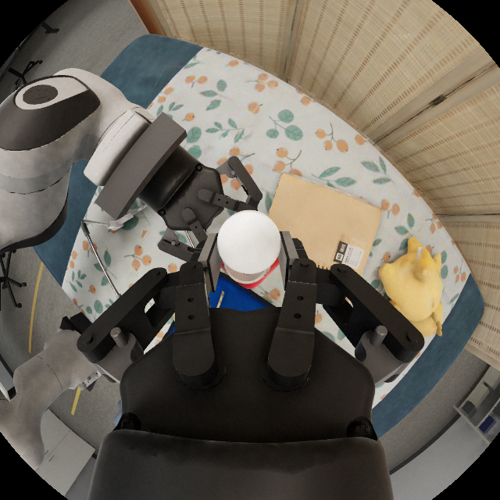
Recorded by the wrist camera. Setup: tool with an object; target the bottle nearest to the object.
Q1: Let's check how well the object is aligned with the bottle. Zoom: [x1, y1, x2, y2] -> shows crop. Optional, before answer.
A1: [170, 160, 330, 320]
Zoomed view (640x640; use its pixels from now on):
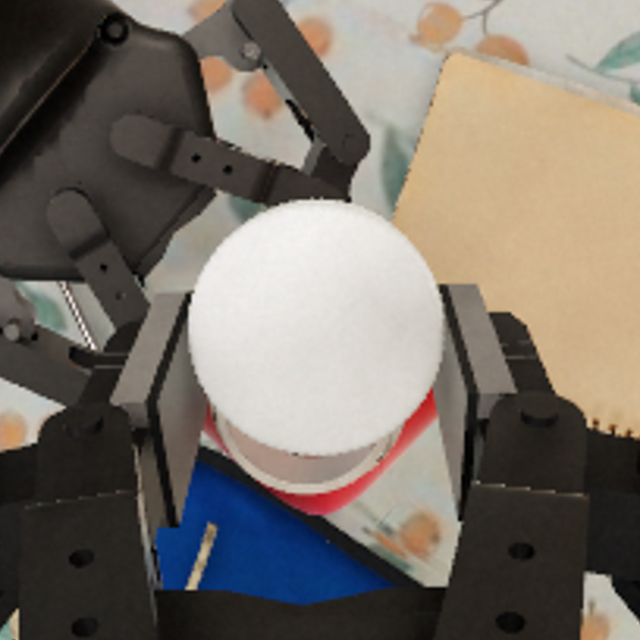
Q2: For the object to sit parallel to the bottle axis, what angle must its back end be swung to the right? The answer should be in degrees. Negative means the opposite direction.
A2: -1
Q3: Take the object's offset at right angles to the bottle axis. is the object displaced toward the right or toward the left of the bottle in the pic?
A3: toward the right
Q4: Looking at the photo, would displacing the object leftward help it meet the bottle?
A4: Yes
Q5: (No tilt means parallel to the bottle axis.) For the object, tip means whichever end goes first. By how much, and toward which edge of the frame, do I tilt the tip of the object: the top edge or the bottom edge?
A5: 6° toward the bottom edge
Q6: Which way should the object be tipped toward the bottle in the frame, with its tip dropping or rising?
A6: dropping
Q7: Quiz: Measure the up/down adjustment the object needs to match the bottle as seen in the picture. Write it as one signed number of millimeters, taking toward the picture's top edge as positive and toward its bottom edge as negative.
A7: -17 mm
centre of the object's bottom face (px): (318, 316)
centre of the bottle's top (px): (305, 407)
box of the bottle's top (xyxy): [215, 318, 395, 494]
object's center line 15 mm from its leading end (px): (316, 332)
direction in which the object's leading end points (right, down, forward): [0.02, -0.22, 0.98]
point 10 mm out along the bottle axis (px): (302, 417)
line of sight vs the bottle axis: 10 degrees
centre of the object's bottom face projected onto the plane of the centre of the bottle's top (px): (319, 314)
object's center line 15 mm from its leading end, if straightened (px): (315, 322)
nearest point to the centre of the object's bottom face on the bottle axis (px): (303, 413)
